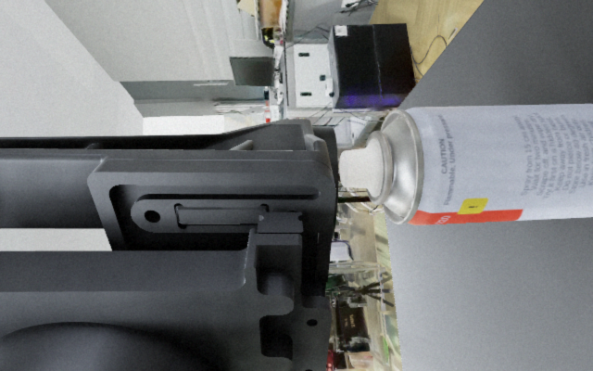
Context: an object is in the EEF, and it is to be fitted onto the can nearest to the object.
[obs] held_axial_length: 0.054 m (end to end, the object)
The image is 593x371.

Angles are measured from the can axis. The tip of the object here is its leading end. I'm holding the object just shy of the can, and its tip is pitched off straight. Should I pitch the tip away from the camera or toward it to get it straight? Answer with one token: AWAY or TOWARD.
AWAY

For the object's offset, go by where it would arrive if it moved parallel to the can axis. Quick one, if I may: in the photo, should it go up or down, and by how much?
Up, 6.3 mm

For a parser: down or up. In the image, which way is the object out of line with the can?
down

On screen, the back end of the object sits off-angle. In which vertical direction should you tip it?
Down

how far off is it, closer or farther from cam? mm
farther, 7.6 mm

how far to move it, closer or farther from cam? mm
closer, 7.6 mm

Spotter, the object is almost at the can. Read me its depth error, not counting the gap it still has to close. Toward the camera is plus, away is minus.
-7.6 mm
